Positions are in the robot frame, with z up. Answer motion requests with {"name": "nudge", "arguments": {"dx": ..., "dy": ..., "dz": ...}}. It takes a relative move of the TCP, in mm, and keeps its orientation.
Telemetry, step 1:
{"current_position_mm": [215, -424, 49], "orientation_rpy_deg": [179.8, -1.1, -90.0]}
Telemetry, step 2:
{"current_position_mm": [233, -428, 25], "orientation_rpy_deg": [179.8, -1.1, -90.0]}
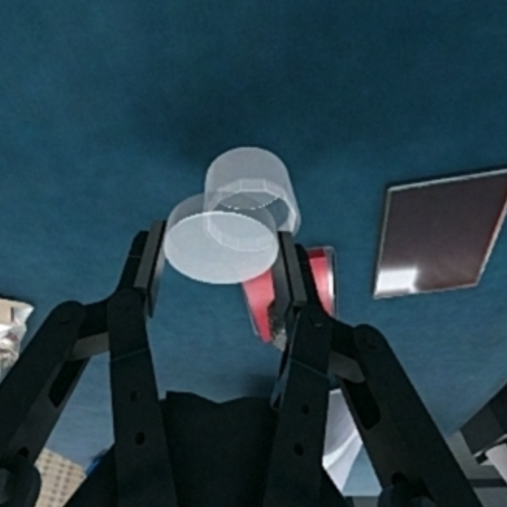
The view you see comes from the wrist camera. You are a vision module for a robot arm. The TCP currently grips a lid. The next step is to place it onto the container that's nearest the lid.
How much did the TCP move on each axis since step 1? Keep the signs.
[18, -4, -24]
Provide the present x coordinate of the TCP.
233
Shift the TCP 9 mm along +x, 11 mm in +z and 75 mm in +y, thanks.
{"name": "nudge", "arguments": {"dx": 9, "dy": 75, "dz": 11}}
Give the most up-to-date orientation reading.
[179.8, -1.1, -90.0]
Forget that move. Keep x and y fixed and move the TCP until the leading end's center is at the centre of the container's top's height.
{"name": "nudge", "arguments": {"dx": 0, "dy": 0, "dz": -9}}
